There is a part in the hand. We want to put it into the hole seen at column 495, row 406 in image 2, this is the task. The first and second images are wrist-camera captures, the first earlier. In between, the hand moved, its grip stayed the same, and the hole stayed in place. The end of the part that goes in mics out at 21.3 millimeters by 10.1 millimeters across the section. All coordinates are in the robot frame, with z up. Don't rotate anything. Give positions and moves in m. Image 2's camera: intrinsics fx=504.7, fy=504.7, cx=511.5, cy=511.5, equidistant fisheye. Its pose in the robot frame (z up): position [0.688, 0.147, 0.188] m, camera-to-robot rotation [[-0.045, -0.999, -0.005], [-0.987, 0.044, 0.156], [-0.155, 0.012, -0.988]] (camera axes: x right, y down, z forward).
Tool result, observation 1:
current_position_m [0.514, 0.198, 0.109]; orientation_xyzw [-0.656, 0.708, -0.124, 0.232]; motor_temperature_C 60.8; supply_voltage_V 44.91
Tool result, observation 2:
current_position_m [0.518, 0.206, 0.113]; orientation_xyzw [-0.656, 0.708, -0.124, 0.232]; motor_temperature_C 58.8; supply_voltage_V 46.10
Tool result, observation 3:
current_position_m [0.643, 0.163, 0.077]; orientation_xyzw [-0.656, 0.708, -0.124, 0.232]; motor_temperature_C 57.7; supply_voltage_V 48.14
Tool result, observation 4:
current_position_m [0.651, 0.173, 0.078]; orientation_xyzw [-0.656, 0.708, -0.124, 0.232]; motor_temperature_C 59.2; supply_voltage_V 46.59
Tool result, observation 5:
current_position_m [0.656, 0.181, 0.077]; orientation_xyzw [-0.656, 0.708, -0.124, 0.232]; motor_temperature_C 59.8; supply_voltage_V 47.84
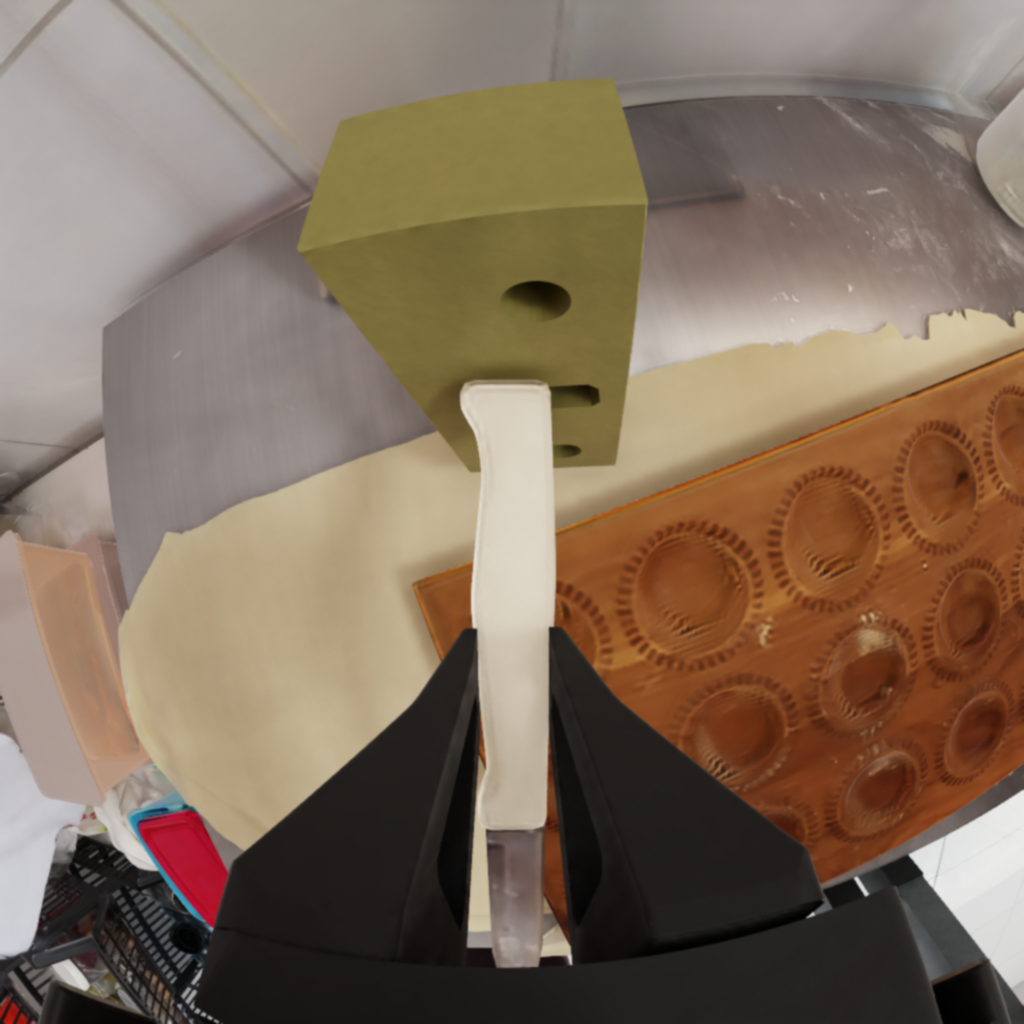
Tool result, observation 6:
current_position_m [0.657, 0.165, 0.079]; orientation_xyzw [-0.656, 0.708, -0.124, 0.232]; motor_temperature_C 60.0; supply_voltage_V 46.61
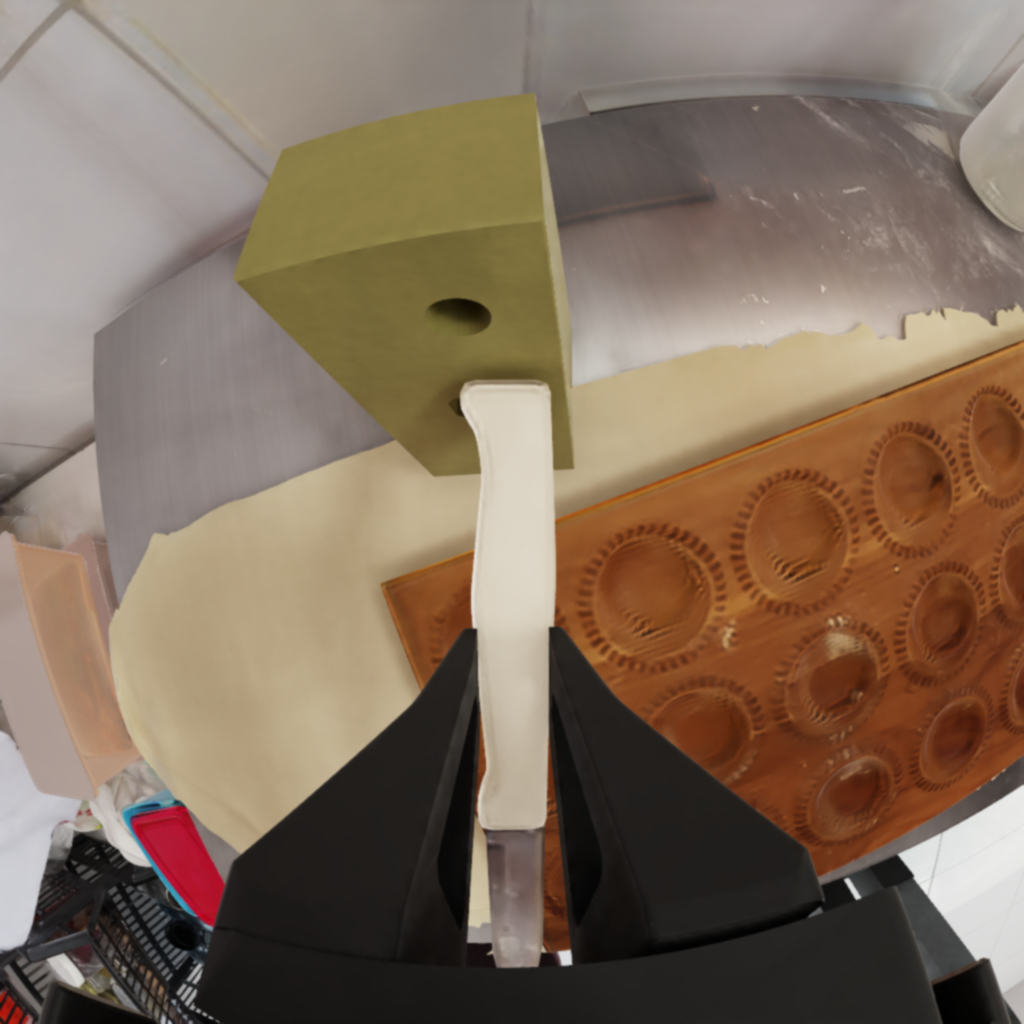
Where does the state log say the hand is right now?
[0.657, 0.165, 0.079]

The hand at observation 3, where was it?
[0.643, 0.163, 0.077]
